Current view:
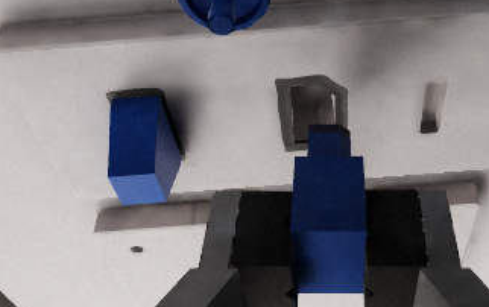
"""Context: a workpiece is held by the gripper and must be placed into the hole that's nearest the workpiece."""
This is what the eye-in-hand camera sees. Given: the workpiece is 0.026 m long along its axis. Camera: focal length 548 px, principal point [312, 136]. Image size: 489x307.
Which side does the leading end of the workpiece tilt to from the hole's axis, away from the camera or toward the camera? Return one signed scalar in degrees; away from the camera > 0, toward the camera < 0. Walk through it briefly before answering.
If it were straight, the workpiece would be seen about 50° from end-on
It's seen about 49° from end-on
Its back end leans 50 - 49 = 1° toward the camera, so its leading end points away from the camera
Final answer: 1
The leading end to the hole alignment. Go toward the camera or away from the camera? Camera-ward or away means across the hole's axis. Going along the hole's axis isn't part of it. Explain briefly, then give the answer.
Leading end at [330, 152], hole at [313, 115]
Gap along the axis ≈ 13.5 mm
Pushed straight in, it lands at [325, 105]
Its miss has a component of 8.9 px toward the camera
Scale that way ≈ 3.14 px/mm
Offset = 8.9 / 3.14 = 2.8 mm
Final answer: away
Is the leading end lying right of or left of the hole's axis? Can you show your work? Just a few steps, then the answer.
Leading end at [330, 152], hole at [313, 115]
Gap along the axis ≈ 13.5 mm
Pushed straight in, it lands at [325, 105]
Its miss has a component of 12.9 px right
Scale that way ≈ 4.47 px/mm
Offset = 12.9 / 4.47 = 2.9 mm
Final answer: right
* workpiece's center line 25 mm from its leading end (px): [329, 260]
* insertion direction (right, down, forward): [-0.06, -0.74, 0.67]
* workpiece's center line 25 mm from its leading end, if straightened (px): [341, 261]
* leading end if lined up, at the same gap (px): [317, 162]
